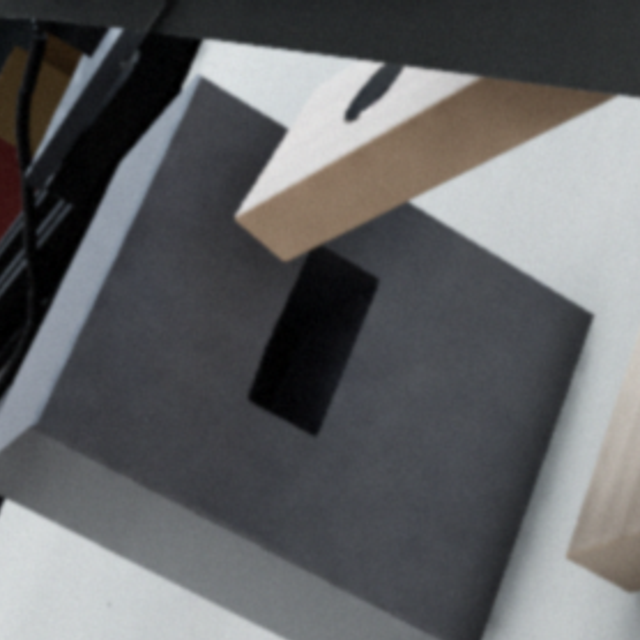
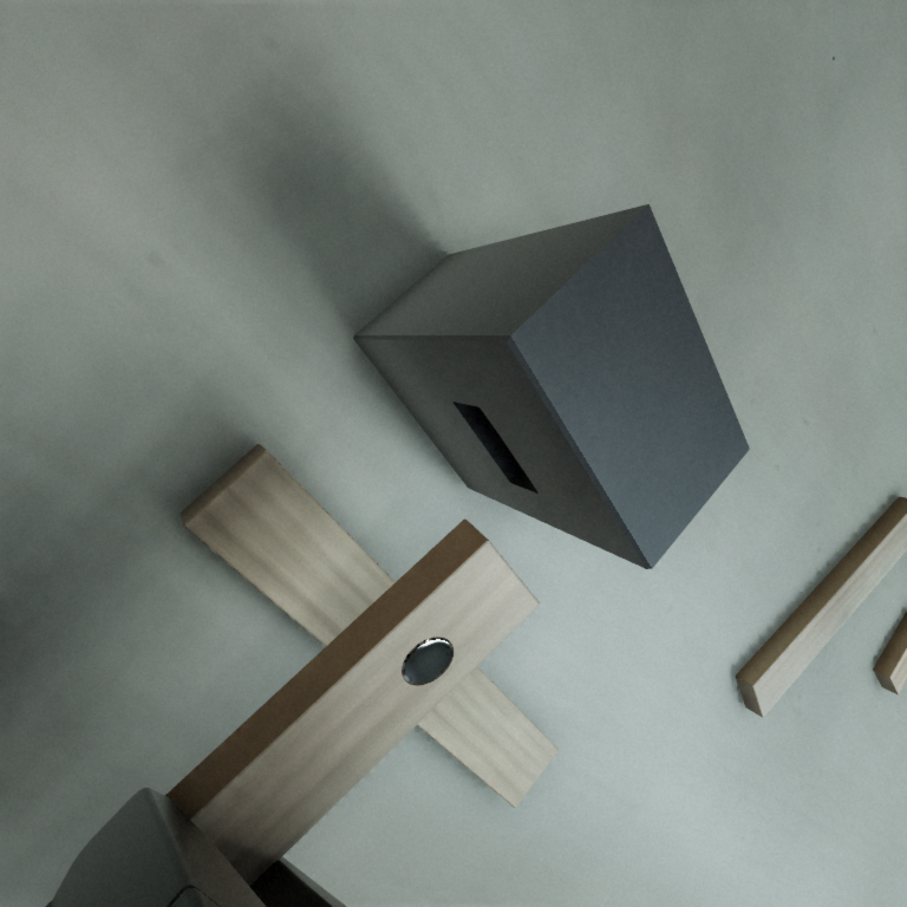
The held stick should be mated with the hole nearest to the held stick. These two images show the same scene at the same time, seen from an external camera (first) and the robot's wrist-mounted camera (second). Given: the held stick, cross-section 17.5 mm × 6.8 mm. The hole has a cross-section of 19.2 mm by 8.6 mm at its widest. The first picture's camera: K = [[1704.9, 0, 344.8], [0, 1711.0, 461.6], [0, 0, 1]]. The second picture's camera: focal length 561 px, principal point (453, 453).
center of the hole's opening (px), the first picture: (314, 337)
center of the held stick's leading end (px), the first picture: (299, 174)
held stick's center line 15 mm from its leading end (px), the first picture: (386, 124)
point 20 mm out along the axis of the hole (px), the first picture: (402, 279)
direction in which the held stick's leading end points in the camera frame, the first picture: [-0.53, 0.15, 0.83]
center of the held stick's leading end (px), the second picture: (504, 561)
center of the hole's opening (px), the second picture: (496, 448)
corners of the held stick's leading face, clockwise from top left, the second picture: (465, 516), (489, 538), (541, 604), (517, 581)
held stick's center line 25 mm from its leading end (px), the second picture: (375, 684)
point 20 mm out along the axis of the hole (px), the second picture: (410, 536)
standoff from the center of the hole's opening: 13 mm
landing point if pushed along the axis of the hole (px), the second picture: (563, 497)
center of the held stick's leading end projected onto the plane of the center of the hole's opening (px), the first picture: (247, 220)
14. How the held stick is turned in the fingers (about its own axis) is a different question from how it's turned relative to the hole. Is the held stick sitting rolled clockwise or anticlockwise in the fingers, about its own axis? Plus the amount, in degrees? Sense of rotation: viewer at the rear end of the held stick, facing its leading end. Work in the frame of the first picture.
6.7° clockwise
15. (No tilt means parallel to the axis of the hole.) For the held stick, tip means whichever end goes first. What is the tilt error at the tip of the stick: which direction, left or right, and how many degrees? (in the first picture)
Left, 7.2°
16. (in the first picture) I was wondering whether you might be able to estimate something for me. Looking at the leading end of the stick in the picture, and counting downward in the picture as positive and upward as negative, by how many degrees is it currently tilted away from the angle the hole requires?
-2.0°
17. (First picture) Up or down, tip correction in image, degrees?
Down 2.0°
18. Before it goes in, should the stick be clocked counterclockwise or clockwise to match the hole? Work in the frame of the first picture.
counterclockwise
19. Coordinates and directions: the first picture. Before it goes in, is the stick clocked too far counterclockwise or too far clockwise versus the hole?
clockwise
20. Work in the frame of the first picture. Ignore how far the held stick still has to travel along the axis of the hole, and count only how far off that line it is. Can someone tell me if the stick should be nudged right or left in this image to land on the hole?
It should be nudged right.
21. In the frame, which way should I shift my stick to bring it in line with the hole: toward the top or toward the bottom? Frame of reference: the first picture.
bottom
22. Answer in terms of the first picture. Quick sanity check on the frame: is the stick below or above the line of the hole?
Above
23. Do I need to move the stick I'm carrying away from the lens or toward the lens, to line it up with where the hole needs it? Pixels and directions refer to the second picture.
I need to move it away from the lens.
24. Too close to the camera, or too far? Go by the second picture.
Too close.
